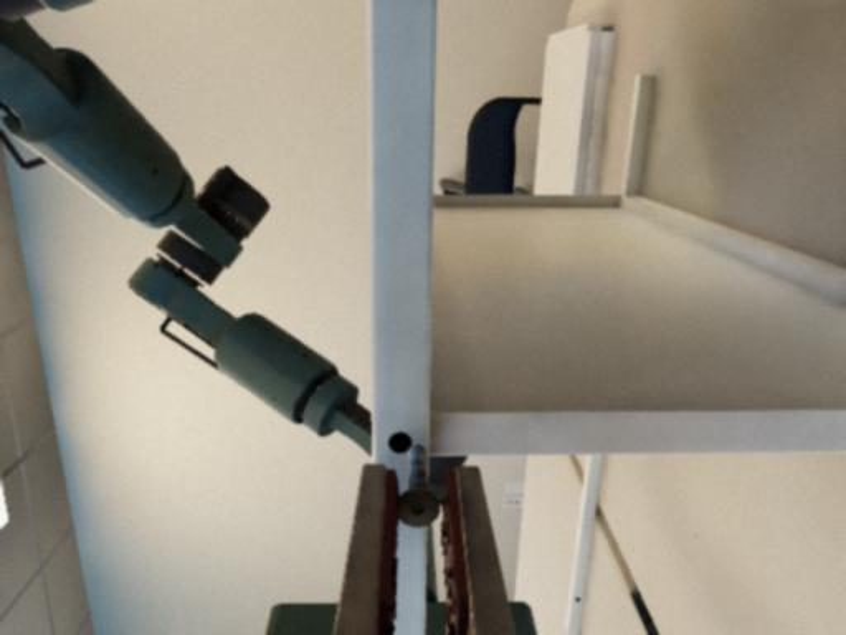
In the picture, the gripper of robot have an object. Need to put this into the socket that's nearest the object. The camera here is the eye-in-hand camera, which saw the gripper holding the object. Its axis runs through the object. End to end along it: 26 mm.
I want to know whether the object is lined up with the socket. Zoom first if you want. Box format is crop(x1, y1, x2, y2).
crop(320, 360, 490, 530)
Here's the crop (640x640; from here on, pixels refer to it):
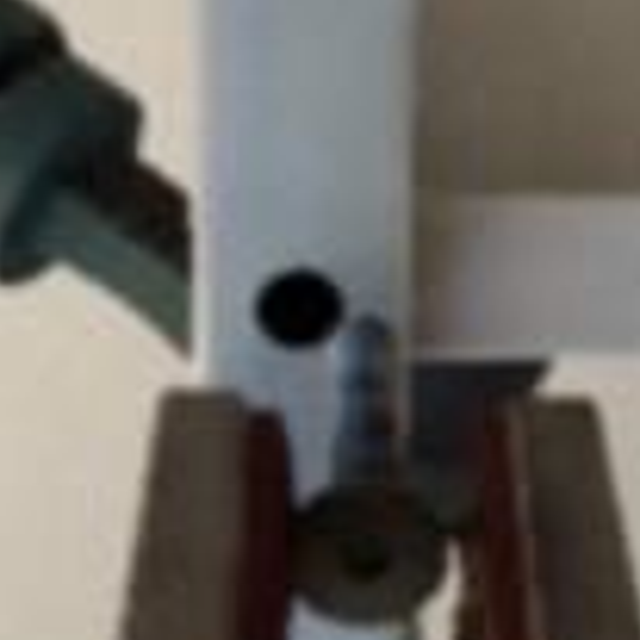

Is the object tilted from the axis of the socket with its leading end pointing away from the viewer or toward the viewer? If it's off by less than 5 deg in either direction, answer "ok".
ok

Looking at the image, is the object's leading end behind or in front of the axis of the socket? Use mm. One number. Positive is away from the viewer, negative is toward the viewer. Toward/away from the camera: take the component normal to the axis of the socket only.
1.6

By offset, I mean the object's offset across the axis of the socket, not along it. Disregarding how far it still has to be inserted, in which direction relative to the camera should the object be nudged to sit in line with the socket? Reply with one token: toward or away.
toward
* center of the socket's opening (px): x=300, y=308
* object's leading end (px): x=362, y=340
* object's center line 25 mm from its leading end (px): x=366, y=551
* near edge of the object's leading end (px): x=362, y=310
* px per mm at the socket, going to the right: 14.0
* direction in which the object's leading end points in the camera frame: [-0.02, -0.32, 0.95]
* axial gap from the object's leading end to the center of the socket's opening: 1.9 mm
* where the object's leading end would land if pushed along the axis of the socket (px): x=362, y=327
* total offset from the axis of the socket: 4.7 mm
